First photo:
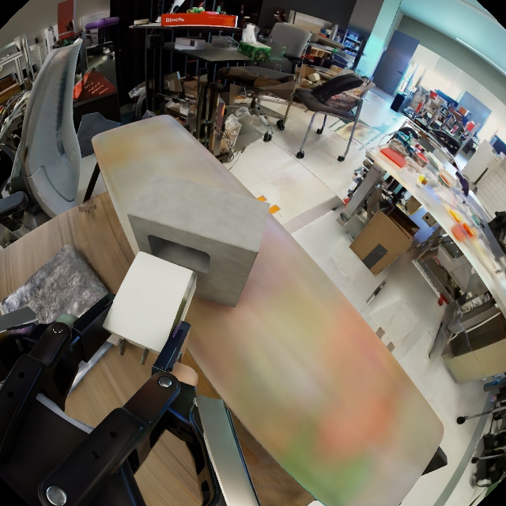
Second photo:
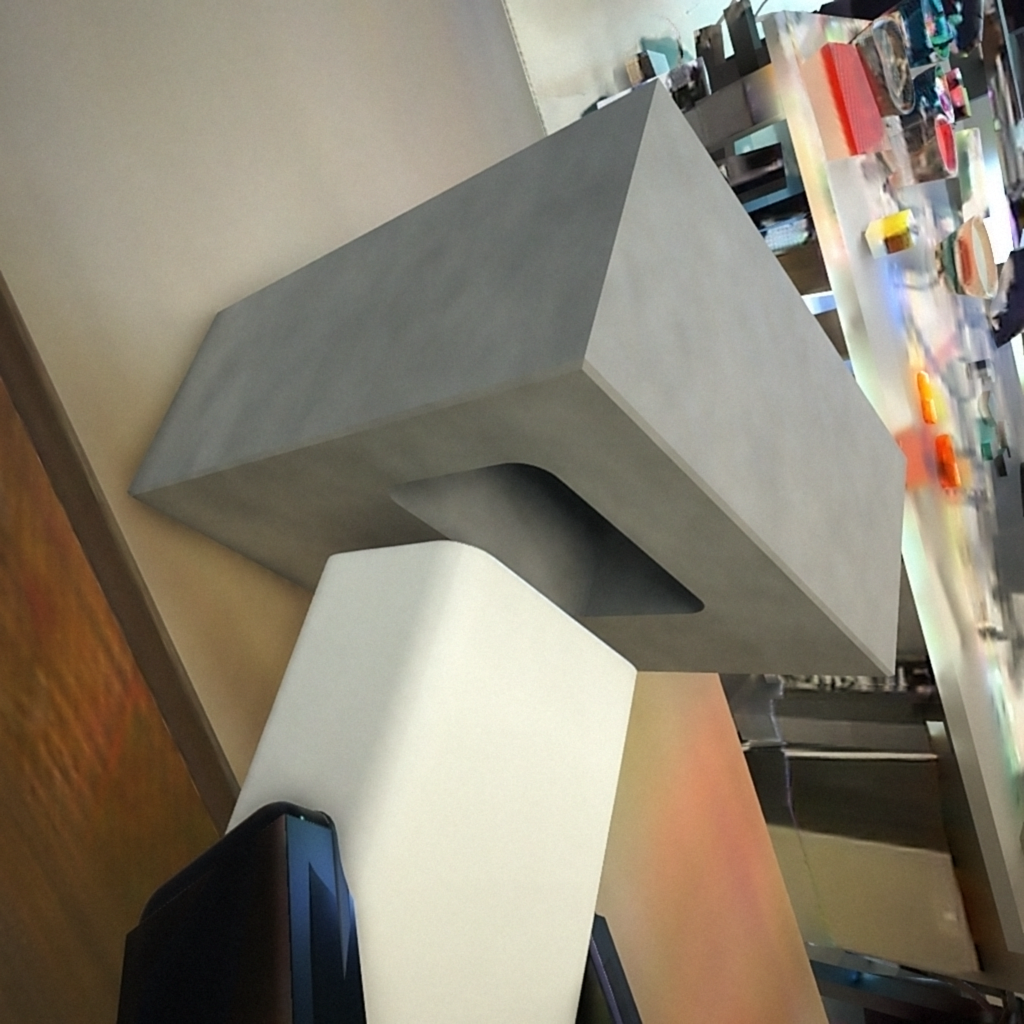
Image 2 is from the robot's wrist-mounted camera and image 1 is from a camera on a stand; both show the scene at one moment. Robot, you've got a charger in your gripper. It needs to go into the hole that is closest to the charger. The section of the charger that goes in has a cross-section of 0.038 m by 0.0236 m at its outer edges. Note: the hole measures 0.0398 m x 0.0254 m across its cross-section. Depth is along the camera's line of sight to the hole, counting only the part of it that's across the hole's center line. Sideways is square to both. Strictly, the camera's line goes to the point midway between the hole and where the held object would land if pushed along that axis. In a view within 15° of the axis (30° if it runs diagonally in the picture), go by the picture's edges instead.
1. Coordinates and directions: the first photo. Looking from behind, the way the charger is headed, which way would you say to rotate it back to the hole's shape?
Counterclockwise.

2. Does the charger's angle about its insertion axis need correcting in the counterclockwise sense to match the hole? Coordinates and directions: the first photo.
Yes.

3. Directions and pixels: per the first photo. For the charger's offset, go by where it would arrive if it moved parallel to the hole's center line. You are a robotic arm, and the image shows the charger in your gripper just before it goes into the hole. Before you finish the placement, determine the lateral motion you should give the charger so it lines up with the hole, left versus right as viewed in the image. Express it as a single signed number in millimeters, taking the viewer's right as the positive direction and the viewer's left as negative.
+2.3 mm

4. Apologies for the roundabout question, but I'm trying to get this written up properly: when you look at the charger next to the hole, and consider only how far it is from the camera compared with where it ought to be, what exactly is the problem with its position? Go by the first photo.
It's too far from the camera
